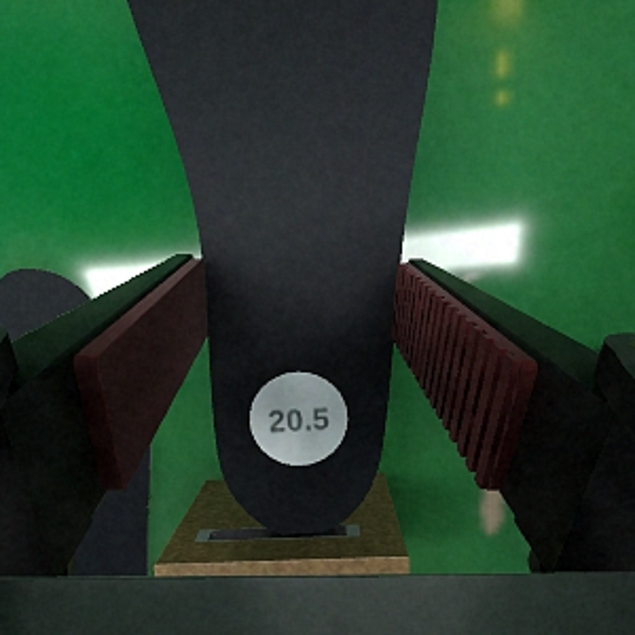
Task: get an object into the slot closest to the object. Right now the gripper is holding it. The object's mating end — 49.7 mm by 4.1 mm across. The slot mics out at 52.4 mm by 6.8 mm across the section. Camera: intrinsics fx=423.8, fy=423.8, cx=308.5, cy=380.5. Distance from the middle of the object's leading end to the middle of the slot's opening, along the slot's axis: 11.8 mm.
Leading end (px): (305, 529)
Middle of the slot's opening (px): (277, 532)
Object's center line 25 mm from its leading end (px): (300, 462)
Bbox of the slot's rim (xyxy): [207, 525, 346, 540]
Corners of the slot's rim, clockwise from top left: (212, 530), (345, 525), (346, 535), (207, 540)
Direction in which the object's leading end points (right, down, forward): [0.07, 0.96, 0.27]
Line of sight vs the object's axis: 55°
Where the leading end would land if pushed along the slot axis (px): (308, 560)
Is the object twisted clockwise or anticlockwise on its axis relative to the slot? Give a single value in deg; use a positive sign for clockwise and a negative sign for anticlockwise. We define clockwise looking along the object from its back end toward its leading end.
-4
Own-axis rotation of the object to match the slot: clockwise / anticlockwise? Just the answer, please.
Clockwise
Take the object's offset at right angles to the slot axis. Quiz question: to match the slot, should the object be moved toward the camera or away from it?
Away from it
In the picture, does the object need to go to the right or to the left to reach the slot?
It needs to go to the left.
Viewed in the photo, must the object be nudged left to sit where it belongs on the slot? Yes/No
Yes
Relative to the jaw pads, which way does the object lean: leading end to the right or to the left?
Right
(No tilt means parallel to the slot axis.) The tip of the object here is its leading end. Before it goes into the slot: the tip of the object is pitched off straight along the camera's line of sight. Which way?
Away from the lens
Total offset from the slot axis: 21.3 mm
